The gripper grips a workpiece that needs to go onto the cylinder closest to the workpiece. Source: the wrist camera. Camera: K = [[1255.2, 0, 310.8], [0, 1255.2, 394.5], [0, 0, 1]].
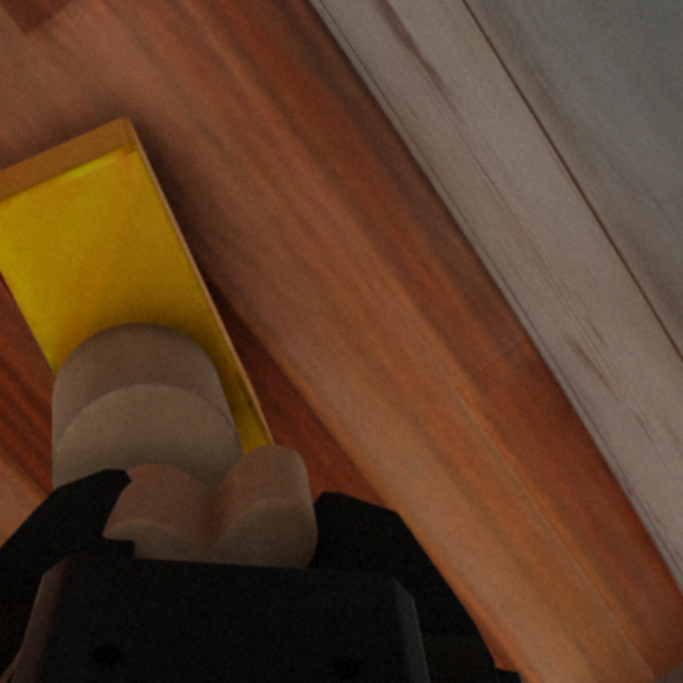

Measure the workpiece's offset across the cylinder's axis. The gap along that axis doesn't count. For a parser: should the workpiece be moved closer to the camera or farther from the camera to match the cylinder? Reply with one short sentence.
It should be moved closer to the camera.
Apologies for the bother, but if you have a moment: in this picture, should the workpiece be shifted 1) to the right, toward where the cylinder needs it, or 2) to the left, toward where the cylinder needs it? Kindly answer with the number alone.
2
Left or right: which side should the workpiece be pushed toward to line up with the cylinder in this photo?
left
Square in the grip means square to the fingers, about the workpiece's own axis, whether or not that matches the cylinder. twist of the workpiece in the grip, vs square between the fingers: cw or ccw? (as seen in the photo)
ccw
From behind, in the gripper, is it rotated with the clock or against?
against
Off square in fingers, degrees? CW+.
-14.1°
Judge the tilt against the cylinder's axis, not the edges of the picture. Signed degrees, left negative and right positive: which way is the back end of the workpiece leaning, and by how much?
-6.1°
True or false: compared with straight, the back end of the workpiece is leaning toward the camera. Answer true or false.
true
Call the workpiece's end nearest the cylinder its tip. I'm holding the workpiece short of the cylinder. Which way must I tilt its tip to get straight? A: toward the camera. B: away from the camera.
A
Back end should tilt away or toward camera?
away
